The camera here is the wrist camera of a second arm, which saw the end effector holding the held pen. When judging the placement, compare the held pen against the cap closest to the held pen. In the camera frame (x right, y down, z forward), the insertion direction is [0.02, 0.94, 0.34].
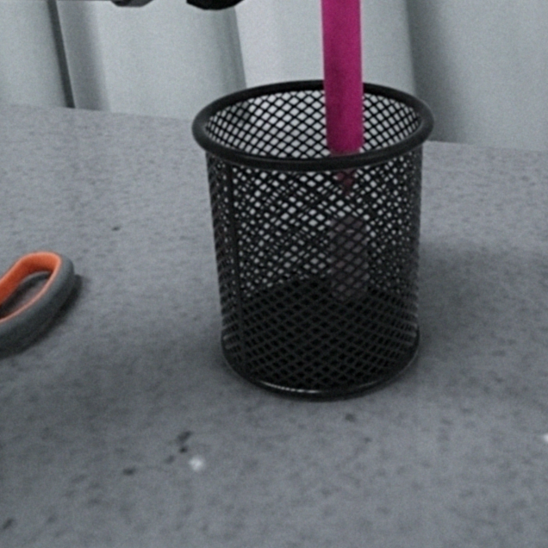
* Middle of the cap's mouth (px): (348, 223)
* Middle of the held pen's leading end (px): (346, 194)
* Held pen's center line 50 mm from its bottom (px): (342, 81)
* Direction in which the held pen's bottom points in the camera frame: [0.03, 0.94, 0.33]
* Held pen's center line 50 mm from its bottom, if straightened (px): (344, 81)
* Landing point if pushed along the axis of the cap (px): (347, 231)
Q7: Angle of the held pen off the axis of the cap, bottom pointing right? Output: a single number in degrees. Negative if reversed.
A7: 1
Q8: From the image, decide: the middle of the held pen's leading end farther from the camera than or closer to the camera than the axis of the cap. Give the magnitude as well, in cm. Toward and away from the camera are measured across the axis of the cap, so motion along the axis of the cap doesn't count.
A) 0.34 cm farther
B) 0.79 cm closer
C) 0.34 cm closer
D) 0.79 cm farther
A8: B
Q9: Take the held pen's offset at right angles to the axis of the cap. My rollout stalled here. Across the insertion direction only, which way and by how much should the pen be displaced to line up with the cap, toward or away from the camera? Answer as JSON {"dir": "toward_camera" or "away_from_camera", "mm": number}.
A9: {"dir": "away_from_camera", "mm": 7.9}
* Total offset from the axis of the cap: 0.79 cm
